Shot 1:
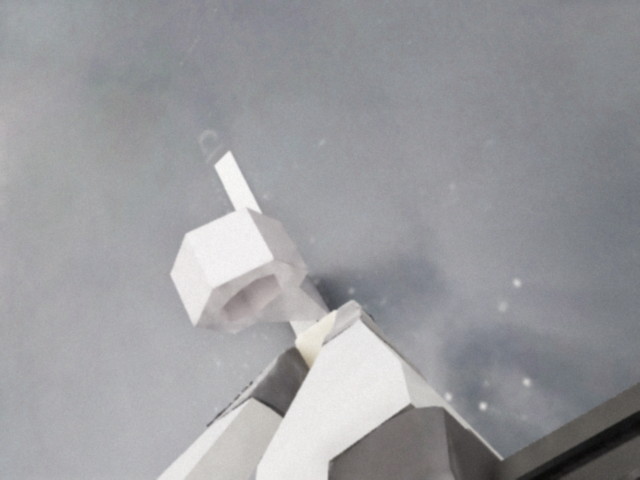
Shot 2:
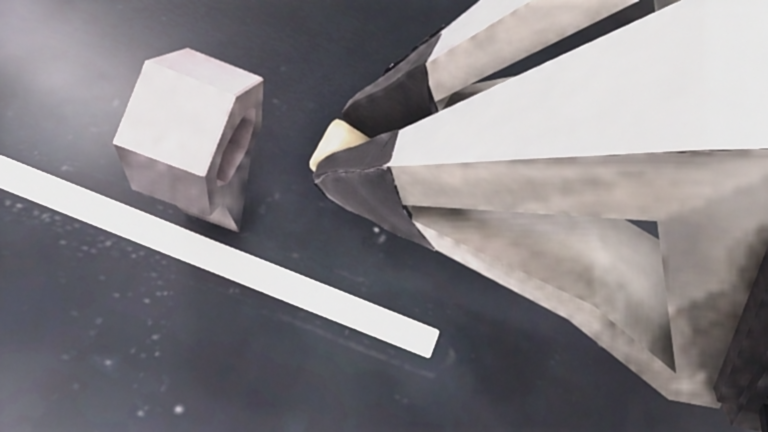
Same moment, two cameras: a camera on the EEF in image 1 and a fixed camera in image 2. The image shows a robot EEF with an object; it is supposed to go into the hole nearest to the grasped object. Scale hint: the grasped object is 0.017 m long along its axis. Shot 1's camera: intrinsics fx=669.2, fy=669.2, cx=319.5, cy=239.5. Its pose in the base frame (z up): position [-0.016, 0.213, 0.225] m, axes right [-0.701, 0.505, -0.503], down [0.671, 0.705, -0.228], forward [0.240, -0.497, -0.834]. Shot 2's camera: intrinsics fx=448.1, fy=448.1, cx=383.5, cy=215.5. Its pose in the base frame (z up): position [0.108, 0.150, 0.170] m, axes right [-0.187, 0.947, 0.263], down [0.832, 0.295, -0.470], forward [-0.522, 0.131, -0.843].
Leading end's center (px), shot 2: (321, 141)
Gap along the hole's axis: 16 mm
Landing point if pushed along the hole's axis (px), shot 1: (290, 272)

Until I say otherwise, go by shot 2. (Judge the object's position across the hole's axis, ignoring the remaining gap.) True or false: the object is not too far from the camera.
False

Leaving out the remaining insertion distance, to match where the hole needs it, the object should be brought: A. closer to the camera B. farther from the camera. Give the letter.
A
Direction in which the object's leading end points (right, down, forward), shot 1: [-0.52, -0.82, 0.26]
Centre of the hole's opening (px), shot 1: (252, 298)
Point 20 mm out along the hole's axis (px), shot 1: (285, 362)
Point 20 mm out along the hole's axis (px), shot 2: (321, 179)

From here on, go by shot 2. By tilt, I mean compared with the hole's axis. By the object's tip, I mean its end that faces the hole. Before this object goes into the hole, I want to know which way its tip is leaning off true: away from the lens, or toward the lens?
Toward the lens
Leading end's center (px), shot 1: (318, 322)

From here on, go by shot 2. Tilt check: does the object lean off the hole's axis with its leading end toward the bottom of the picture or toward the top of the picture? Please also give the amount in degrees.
Up, 10°

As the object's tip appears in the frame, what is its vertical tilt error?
Tip tilted up
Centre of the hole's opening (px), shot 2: (237, 147)
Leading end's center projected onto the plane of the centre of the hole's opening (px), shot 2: (258, 117)

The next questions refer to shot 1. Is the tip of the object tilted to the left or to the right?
The tip is tilted to the left.
